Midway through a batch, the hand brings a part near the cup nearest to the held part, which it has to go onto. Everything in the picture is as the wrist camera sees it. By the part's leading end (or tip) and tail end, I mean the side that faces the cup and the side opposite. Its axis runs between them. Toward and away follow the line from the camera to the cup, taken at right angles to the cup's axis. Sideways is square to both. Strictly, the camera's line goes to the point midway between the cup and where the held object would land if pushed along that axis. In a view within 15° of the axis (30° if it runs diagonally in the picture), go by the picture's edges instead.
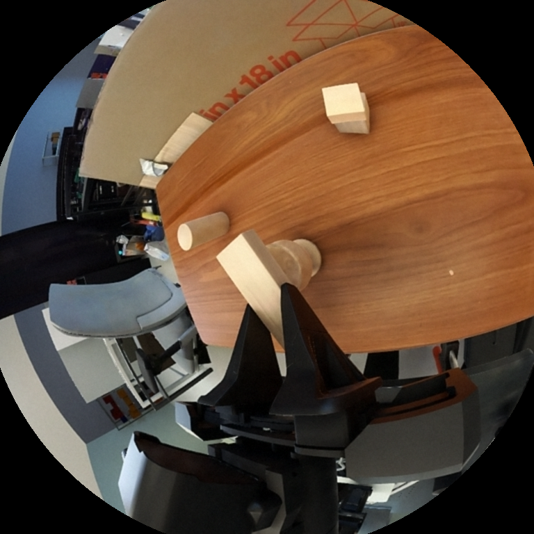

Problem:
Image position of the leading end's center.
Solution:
(277, 292)

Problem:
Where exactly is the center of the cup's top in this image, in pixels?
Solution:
(274, 273)

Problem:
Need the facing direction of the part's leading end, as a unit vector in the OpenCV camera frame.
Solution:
[0.46, -0.36, 0.81]

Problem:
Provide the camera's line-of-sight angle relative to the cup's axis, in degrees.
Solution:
35.2

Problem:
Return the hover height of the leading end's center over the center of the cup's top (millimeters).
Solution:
18.6

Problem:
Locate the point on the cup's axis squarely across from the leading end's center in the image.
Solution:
(261, 280)

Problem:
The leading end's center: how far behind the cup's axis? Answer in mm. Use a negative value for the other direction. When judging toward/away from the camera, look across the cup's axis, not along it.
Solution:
-6.4

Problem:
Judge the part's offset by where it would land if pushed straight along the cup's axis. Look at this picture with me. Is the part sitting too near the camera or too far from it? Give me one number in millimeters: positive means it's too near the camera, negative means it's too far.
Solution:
+6.4 mm

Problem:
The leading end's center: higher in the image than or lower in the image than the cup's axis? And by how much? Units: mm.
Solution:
13.5 mm lower

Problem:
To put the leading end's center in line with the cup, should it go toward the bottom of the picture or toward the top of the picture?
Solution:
up

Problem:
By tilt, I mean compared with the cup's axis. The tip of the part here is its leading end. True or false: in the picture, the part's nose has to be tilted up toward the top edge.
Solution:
False

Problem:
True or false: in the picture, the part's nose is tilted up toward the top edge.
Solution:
True

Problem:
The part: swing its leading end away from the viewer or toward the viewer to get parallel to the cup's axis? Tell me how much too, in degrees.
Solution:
0.3° toward
